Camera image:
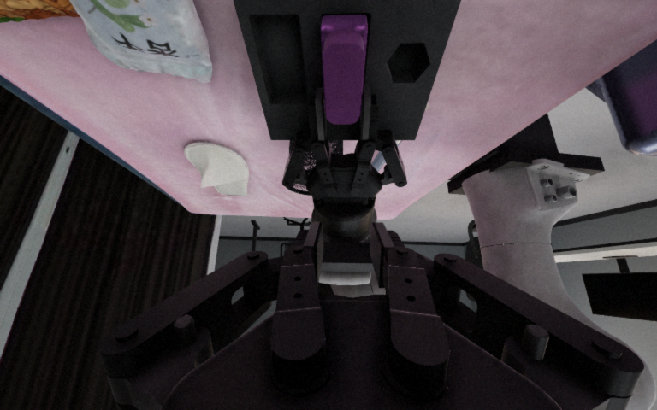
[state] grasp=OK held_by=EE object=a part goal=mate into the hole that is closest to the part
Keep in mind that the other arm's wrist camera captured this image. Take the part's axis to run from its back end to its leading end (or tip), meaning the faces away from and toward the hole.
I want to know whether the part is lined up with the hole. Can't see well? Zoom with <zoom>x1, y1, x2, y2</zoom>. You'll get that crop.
<zoom>270, 0, 440, 170</zoom>
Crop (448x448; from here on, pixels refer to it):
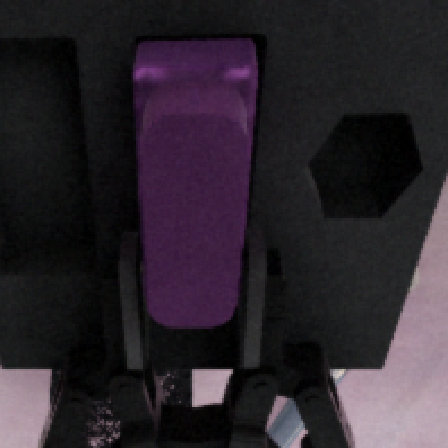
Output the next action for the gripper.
It's lined up and straight, so guide it straight in.
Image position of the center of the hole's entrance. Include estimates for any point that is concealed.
[195, 171]
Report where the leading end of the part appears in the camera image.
[193, 168]
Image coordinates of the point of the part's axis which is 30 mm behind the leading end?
[192, 222]
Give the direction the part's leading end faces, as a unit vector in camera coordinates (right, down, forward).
[0.04, -0.81, 0.59]
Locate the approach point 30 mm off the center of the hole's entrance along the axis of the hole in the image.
[196, 227]
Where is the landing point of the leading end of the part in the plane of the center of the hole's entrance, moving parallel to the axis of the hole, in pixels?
[193, 165]
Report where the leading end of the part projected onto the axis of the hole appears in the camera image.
[195, 173]
